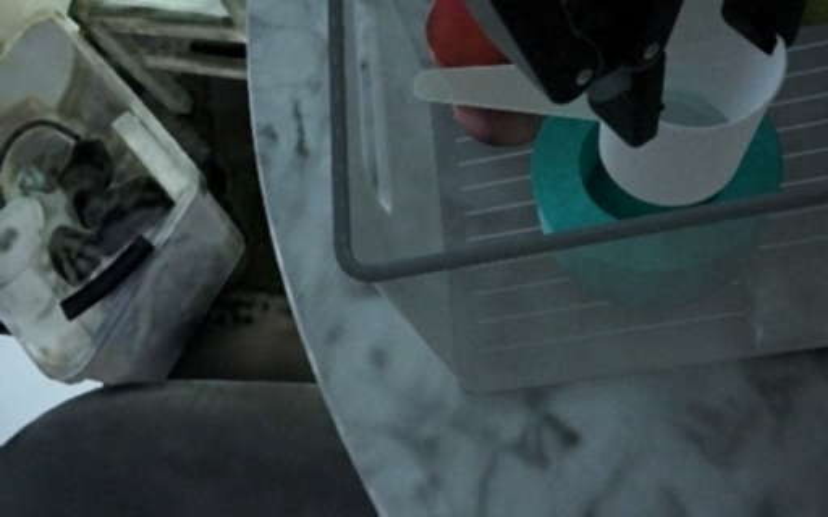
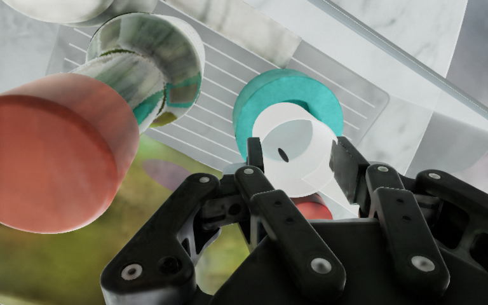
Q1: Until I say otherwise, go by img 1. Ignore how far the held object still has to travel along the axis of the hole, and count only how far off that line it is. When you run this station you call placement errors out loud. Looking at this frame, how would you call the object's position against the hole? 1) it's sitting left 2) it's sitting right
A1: 2

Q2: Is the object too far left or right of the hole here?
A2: right

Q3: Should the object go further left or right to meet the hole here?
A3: left

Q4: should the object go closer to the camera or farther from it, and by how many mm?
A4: closer to the camera, 3.9 mm

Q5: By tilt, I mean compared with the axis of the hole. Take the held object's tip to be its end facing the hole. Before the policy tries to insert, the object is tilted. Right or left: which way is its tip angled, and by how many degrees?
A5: Left, 6 degrees

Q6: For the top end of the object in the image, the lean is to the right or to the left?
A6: right

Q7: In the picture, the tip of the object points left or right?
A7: left
